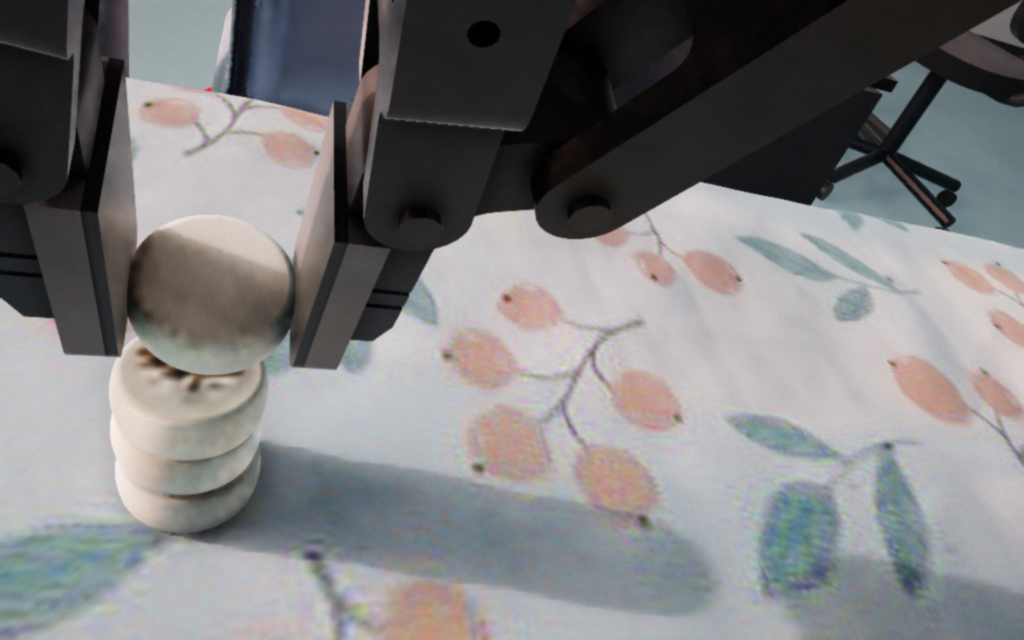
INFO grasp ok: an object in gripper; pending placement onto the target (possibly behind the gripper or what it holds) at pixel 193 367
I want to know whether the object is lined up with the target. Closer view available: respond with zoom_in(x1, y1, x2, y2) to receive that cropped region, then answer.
zoom_in(10, 170, 340, 500)
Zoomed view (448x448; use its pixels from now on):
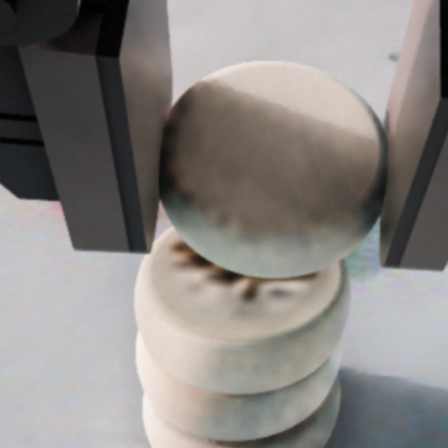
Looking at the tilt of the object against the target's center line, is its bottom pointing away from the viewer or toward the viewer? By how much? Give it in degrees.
Away, 18.8 deg
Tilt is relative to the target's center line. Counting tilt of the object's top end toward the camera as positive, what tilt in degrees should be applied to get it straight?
-18.8°
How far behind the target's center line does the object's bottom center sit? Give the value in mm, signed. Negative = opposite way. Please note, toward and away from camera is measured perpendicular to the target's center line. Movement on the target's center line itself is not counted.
2
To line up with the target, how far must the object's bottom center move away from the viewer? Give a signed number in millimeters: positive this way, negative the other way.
-2
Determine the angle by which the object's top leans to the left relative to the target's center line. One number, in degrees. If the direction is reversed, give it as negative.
0.0
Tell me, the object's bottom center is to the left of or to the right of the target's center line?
Right
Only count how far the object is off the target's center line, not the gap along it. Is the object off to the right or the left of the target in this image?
The right
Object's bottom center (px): (275, 189)
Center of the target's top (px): (248, 268)
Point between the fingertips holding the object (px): (278, 155)
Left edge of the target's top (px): (138, 264)
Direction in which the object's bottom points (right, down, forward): [-0.36, 0.48, 0.80]
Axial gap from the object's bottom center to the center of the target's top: 11 mm
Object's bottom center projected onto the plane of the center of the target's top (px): (270, 257)
